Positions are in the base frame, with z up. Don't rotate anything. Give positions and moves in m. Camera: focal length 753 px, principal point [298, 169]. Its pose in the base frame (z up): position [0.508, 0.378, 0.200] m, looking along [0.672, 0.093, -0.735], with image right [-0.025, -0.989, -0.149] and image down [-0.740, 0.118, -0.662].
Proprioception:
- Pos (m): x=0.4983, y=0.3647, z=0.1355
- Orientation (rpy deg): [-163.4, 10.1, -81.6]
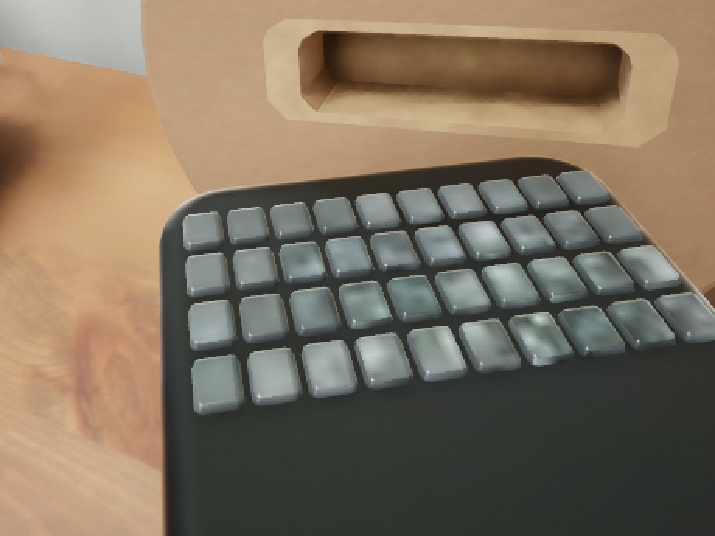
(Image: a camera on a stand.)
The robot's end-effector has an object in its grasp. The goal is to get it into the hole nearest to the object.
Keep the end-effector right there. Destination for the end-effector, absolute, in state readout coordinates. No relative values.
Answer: x=0.4983, y=0.3647, z=0.1355
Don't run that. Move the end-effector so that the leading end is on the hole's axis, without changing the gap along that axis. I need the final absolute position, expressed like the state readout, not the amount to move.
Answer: x=0.4971, y=0.3593, z=0.1366
